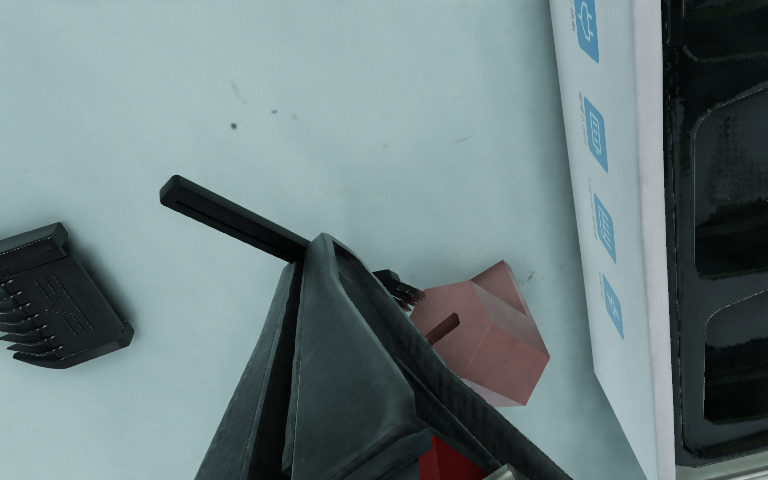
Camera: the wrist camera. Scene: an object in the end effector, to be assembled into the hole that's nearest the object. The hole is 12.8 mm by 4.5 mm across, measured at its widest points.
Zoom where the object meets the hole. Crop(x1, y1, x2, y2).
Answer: crop(390, 260, 500, 370)
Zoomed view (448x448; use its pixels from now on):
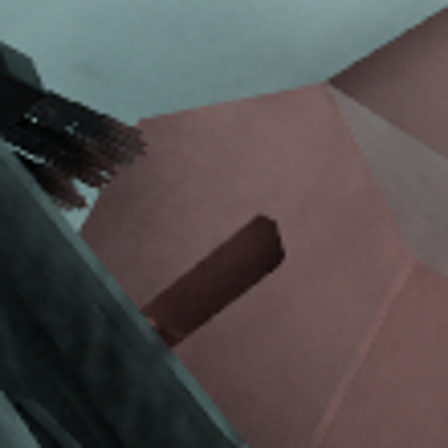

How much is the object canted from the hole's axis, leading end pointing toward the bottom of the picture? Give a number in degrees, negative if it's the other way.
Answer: -2

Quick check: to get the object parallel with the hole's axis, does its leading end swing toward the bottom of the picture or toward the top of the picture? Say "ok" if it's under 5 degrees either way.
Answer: ok

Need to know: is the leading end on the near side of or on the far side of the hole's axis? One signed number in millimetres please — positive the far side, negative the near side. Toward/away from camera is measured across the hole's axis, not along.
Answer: +9

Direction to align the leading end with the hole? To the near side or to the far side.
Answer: near side

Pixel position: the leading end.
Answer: (92, 187)

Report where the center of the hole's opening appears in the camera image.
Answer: (210, 285)

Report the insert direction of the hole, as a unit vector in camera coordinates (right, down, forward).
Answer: [0.65, 0.40, 0.64]

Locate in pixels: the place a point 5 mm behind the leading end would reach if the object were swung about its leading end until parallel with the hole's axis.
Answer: (47, 162)

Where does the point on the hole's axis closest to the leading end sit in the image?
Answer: (160, 259)

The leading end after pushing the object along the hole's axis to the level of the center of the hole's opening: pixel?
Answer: (143, 213)

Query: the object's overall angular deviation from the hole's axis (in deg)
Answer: 3 degrees
